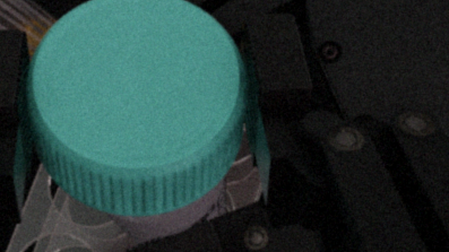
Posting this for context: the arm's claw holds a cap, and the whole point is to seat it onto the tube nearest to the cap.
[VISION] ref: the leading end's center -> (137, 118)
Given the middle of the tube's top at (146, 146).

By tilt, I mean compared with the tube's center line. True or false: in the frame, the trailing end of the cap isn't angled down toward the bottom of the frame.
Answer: True

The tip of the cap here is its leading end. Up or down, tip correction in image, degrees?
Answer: Up 13°

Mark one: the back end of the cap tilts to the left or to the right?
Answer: right

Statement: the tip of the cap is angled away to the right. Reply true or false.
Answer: false
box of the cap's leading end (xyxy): [32, 32, 243, 216]
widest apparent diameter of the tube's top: 153 px
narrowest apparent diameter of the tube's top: 147 px
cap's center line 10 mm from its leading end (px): (136, 87)
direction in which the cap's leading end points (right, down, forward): [0.01, 0.51, 0.86]
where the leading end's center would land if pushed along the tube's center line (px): (148, 145)
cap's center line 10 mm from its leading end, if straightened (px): (131, 101)
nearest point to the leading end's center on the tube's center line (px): (136, 119)
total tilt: 14°
